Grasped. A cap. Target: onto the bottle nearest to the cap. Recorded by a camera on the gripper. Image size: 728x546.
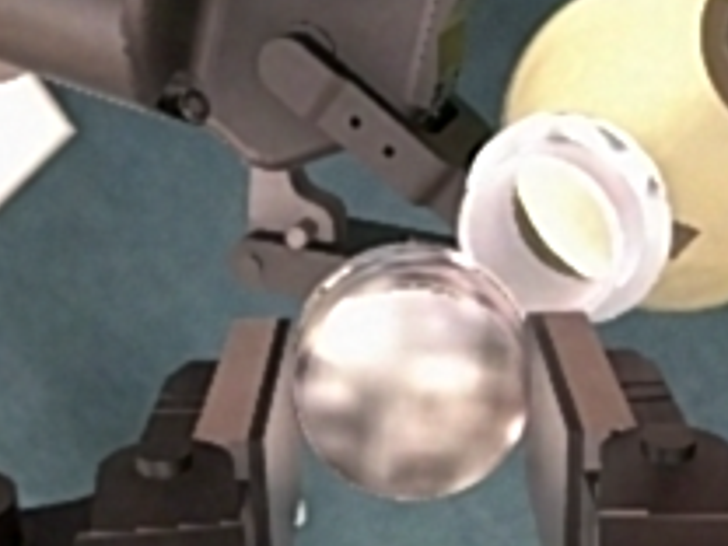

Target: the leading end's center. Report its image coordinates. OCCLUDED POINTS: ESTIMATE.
(411, 356)
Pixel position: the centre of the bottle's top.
(538, 241)
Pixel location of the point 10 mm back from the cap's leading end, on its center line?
(411, 386)
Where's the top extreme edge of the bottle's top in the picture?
(540, 154)
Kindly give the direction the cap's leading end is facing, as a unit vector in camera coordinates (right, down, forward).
[-0.01, -0.30, 0.96]
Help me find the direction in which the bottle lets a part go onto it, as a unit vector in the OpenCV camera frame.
[0.43, -0.32, 0.84]
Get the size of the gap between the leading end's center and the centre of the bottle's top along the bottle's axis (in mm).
35.1 mm
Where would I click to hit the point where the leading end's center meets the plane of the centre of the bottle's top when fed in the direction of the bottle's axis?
(519, 267)
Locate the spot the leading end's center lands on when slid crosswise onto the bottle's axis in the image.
(431, 326)
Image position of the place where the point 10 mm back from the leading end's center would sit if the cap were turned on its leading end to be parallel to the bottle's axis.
(372, 387)
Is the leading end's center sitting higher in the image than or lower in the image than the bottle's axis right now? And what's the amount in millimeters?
lower, 4.2 mm
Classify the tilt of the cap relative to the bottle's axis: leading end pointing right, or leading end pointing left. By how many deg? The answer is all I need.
left, 26 degrees
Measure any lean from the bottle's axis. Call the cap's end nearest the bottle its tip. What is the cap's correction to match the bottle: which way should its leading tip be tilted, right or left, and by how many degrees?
Right, 26 degrees
